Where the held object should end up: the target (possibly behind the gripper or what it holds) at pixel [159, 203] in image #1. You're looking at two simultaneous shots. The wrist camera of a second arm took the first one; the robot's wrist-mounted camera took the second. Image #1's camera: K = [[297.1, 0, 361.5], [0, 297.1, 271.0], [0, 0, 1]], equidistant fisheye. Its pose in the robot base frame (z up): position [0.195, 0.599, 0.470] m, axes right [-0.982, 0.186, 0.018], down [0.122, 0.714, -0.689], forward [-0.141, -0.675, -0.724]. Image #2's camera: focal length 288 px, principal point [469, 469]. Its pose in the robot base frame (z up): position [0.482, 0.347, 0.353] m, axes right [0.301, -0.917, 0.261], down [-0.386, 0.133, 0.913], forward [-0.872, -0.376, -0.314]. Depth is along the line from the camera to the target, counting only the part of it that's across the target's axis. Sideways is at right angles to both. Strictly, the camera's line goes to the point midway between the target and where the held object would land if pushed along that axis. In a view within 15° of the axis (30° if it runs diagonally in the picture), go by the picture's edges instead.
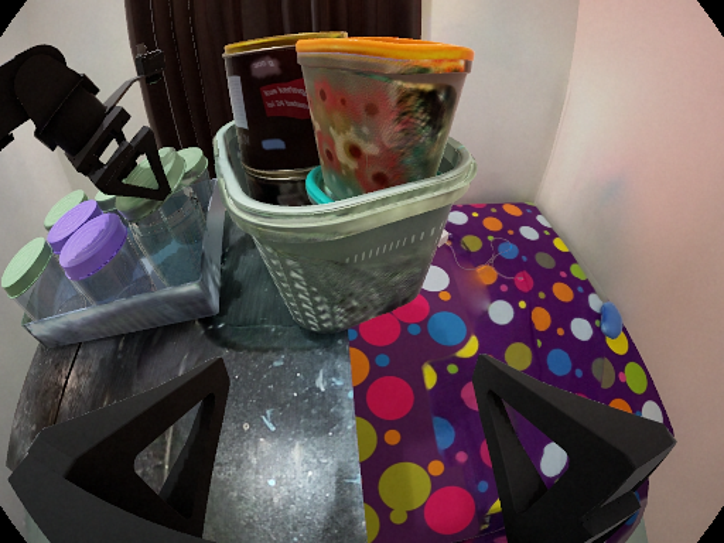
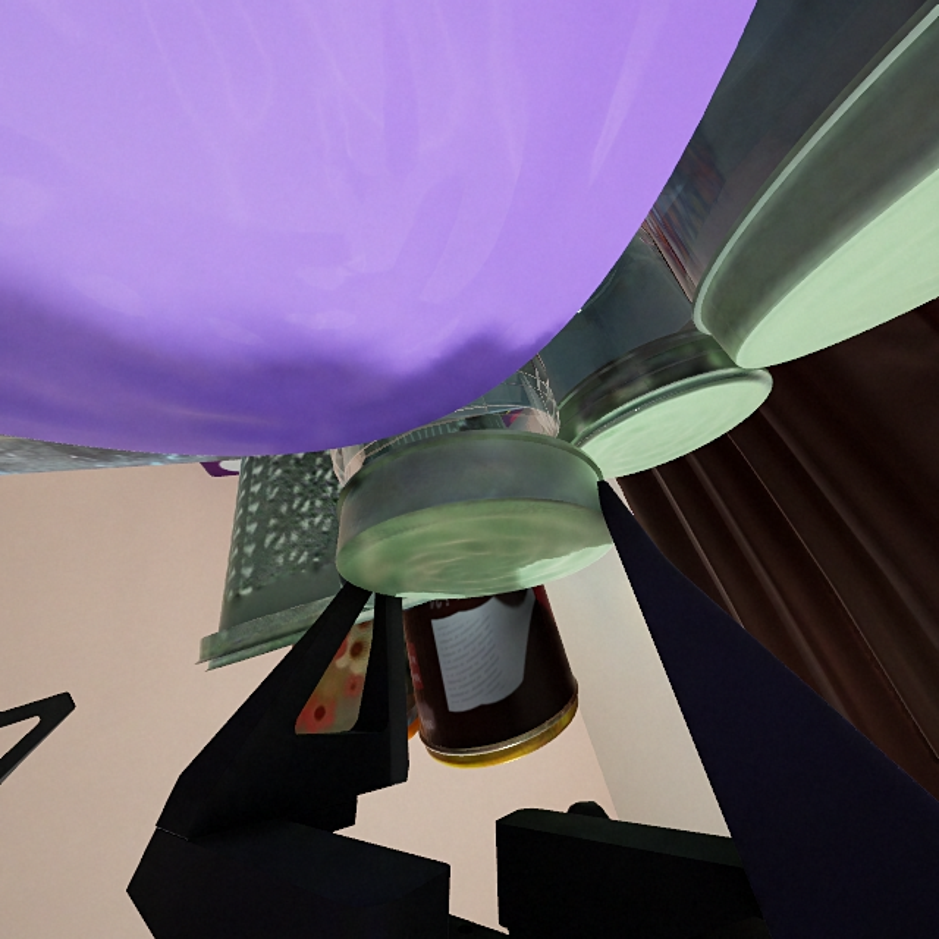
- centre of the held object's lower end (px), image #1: [153, 187]
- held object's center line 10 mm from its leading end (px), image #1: [148, 182]
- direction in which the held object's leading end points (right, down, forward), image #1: [0.17, 0.45, 0.88]
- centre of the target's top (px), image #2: [455, 467]
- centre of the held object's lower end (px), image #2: [473, 517]
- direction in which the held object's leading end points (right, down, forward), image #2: [-0.10, -0.80, 0.59]
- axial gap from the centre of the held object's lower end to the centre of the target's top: 0.0222 m
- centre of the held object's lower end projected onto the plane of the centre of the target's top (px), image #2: [459, 465]
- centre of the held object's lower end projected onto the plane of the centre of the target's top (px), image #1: [159, 203]
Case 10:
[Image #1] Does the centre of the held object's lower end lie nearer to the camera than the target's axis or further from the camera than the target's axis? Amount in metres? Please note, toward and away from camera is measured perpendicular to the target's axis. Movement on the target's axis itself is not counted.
0.0016 m further
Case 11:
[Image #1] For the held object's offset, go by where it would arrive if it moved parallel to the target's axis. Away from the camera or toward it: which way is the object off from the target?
away
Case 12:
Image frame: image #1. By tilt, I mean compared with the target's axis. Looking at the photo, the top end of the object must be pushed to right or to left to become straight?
right
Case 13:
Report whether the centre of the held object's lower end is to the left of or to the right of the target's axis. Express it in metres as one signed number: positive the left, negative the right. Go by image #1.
0.0002
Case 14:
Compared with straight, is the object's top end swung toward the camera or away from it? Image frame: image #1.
The top end is swung toward the camera.
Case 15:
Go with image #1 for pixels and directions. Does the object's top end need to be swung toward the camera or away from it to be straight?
The top end needs to be swung away from the camera.
